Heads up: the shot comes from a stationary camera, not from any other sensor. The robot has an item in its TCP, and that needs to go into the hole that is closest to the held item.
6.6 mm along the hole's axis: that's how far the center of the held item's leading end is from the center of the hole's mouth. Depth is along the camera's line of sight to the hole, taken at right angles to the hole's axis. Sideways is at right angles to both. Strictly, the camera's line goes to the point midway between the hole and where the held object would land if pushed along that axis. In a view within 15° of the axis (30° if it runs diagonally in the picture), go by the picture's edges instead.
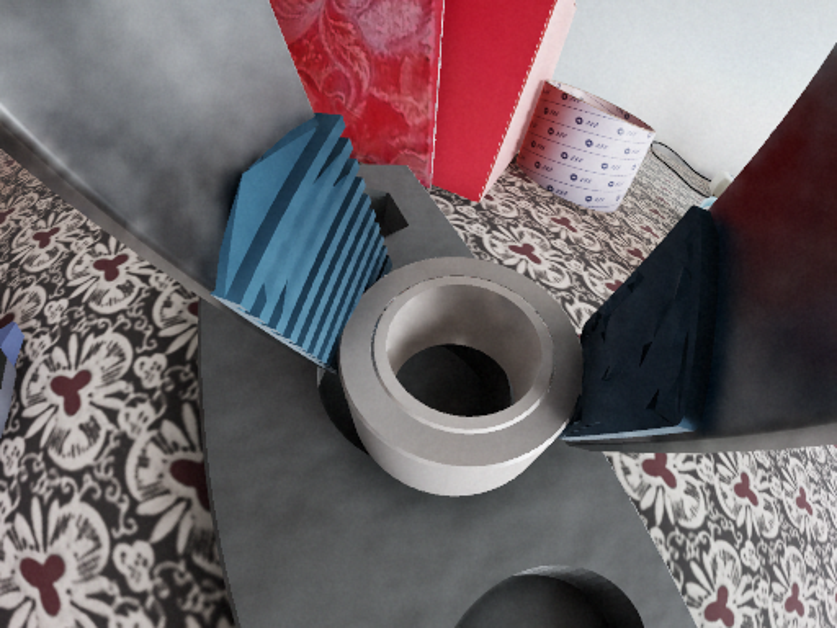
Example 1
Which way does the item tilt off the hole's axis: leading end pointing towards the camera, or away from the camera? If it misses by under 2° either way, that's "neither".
Away
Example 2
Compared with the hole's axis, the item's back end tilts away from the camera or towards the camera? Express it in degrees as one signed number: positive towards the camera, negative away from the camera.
11
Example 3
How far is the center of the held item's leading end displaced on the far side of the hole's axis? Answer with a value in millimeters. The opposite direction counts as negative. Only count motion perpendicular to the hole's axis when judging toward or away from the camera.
-5.8
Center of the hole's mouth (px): (418, 377)
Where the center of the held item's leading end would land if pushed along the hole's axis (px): (444, 412)
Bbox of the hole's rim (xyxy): [317, 306, 510, 470]
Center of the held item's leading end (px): (453, 396)
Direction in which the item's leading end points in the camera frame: [-0.03, 0.61, 0.79]
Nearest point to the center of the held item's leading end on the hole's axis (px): (425, 358)
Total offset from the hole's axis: 10.1 mm
